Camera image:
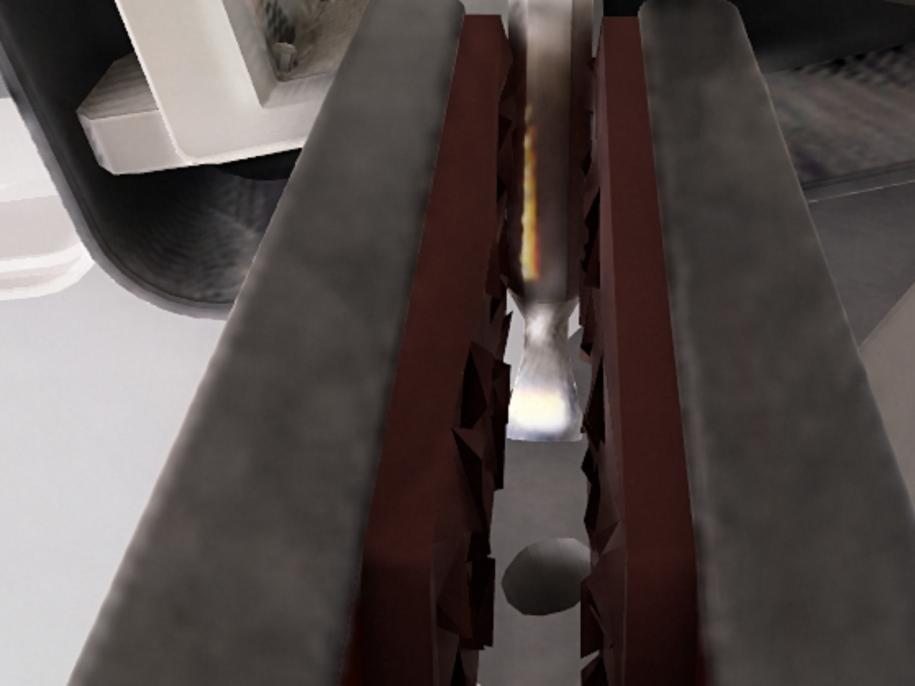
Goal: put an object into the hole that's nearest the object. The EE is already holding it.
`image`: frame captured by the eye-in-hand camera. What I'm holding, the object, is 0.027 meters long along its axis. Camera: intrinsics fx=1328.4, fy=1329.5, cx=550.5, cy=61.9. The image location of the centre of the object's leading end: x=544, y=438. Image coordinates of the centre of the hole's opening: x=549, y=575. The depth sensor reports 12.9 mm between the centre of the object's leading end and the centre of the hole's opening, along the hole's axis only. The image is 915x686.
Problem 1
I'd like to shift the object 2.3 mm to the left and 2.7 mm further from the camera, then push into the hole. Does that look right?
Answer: No. Swing the object's rear end 16.7° to the left and 8.5° nearer to the camera, pivoting on its leading end. Then make that move, and slide it straight in.
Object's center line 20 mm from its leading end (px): x=549, y=108
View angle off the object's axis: 60.4°
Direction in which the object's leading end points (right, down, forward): [-0.02, 0.97, 0.24]
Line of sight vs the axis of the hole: 45.1°
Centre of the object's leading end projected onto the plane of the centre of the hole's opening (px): x=593, y=594
